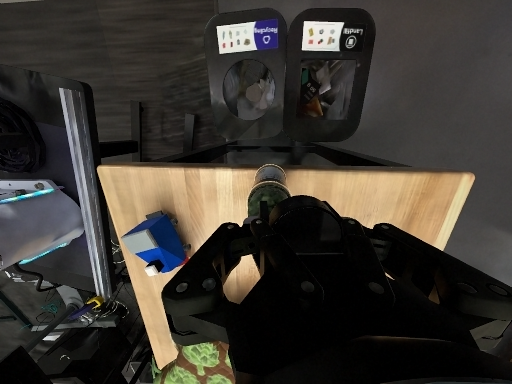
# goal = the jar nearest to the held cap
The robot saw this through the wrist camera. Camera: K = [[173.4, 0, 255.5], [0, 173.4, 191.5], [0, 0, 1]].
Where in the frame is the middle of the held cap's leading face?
[299, 225]
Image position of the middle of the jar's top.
[269, 213]
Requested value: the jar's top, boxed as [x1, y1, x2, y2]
[247, 192, 291, 232]
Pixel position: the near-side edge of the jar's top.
[266, 192]
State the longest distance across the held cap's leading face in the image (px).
66
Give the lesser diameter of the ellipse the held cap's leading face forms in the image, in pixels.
56
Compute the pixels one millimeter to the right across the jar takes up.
1.1
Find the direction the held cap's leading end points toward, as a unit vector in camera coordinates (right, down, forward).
[0.03, -0.33, 0.94]
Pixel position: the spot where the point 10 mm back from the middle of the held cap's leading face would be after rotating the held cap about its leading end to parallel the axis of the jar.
[301, 232]
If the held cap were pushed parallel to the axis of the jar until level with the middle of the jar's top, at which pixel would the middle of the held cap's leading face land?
[294, 210]
